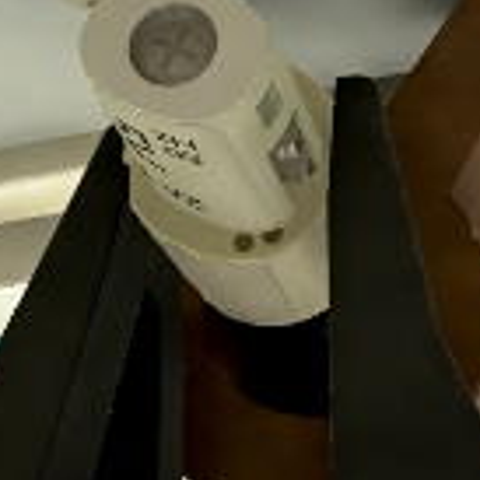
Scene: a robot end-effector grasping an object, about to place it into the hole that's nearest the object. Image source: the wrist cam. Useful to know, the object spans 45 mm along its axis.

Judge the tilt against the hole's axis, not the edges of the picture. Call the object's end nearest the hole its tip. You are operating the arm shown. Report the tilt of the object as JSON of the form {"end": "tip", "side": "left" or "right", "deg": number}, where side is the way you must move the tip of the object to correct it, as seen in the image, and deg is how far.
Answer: {"end": "tip", "side": "right", "deg": 3.7}
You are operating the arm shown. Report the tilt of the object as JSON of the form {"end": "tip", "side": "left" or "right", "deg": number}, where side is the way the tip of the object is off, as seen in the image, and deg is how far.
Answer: {"end": "tip", "side": "left", "deg": 3.7}
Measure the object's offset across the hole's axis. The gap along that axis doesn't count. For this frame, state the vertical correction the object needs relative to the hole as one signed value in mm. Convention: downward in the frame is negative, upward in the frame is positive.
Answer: -5.8 mm
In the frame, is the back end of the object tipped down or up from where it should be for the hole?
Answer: up
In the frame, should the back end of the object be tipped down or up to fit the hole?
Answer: down
